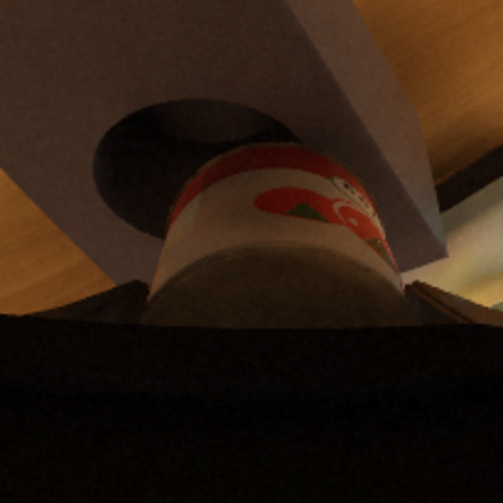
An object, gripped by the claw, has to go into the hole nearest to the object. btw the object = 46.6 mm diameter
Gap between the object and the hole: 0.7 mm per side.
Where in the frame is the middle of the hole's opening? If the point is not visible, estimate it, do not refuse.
(202, 178)
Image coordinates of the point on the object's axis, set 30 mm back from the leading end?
(275, 305)
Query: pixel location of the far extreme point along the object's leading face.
(270, 339)
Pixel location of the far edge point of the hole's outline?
(204, 245)
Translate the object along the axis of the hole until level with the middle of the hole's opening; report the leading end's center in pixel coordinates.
(272, 196)
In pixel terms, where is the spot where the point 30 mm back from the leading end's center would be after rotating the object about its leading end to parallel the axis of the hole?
(278, 364)
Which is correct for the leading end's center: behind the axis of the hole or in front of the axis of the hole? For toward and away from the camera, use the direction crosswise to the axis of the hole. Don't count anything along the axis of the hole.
Behind
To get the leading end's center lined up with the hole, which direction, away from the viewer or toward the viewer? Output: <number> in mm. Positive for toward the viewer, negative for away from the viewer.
6
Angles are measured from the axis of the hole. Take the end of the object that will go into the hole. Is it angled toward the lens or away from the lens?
Away from the lens
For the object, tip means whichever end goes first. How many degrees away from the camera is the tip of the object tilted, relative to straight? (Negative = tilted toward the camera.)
30°
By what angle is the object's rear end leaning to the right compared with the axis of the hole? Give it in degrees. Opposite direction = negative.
-2
